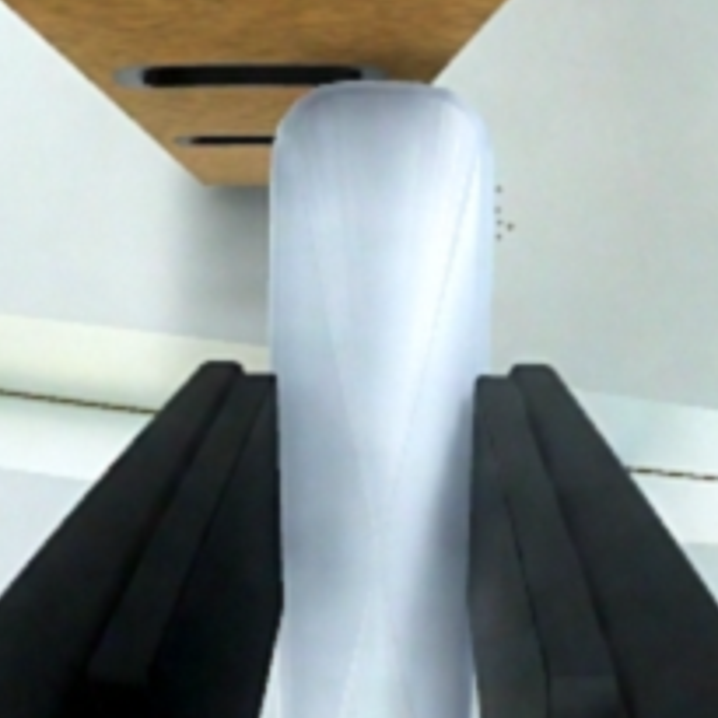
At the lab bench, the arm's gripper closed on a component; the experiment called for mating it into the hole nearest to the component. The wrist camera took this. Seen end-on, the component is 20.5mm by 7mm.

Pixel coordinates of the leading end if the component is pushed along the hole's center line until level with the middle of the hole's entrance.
[385, 69]
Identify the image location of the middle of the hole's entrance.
[250, 75]
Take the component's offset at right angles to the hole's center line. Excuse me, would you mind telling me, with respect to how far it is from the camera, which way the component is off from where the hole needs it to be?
Too near the camera
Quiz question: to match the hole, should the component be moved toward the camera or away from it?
Away from it
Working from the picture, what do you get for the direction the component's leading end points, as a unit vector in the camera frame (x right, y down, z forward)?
[0.02, -0.99, -0.16]
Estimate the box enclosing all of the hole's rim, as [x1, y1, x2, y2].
[138, 65, 364, 86]
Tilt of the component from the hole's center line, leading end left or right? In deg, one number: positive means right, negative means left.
0
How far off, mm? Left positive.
-13 mm
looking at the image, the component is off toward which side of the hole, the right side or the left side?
the right side
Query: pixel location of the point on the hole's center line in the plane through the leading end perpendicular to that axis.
[250, 89]
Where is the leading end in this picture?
[385, 83]
